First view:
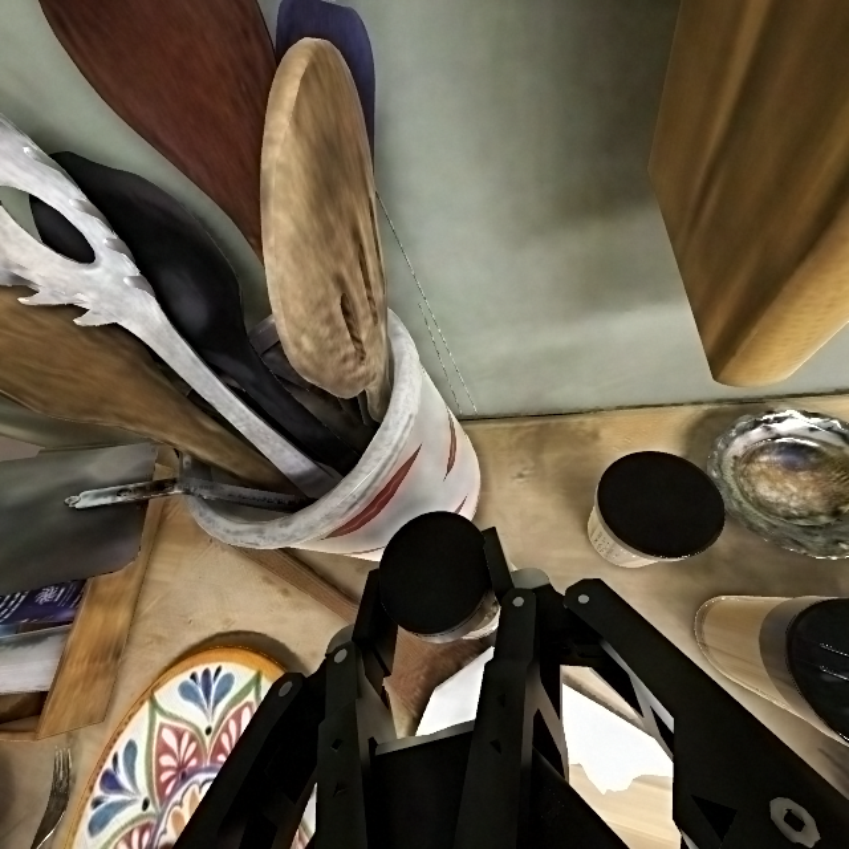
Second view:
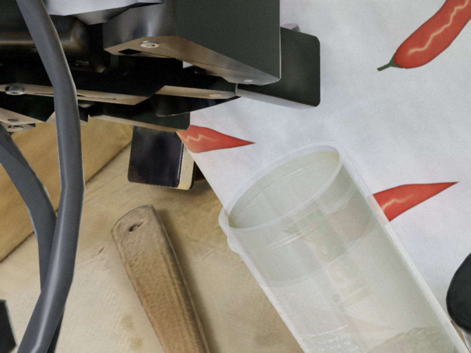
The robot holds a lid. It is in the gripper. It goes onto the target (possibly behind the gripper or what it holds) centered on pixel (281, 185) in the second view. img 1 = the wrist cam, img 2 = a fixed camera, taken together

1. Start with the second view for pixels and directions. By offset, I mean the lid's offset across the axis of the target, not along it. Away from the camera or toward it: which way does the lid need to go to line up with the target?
toward
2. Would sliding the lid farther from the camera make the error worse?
Yes
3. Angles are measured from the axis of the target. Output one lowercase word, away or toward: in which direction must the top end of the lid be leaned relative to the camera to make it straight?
toward
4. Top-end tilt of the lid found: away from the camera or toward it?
The top end is tilted 10° away from the camera.
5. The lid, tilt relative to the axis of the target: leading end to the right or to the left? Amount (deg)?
14° left
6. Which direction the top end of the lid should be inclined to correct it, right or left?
It should be inclined to the left.
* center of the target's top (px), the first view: (462, 586)
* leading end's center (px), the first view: (441, 576)
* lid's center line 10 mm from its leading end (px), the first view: (433, 567)
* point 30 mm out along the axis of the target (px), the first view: (445, 586)
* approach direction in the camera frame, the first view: [0.35, 0.41, 0.84]
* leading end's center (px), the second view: (233, 88)
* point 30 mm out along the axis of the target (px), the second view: (232, 109)
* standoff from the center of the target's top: 35.0 mm
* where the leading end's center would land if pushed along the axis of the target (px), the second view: (289, 177)
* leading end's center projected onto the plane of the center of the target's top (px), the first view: (461, 578)
